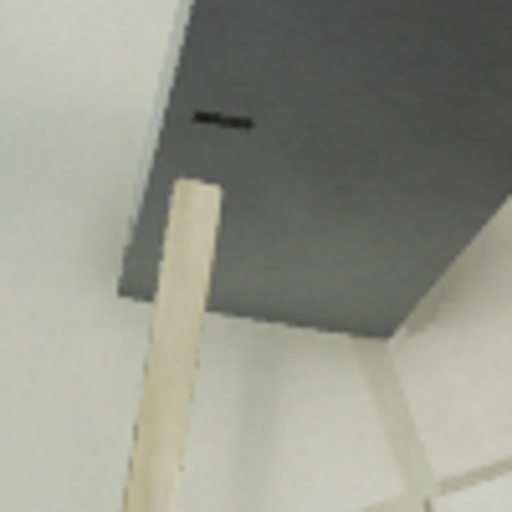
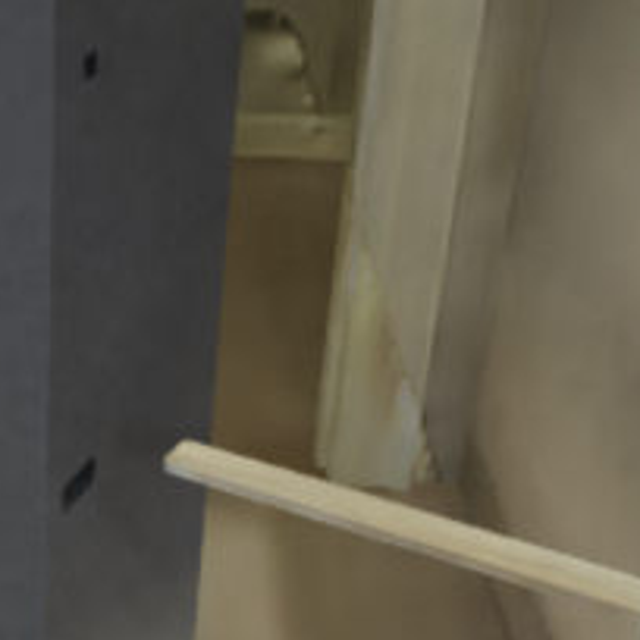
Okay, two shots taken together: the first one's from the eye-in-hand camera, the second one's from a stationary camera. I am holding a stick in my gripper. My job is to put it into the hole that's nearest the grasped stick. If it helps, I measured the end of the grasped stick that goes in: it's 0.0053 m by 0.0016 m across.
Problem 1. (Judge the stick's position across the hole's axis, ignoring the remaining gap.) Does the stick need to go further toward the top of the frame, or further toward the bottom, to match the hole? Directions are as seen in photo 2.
Further toward the bottom
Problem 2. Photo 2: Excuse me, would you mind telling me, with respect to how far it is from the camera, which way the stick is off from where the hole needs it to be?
Too near the camera
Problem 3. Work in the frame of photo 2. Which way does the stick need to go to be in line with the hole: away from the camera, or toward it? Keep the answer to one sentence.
It needs to go away from the camera.
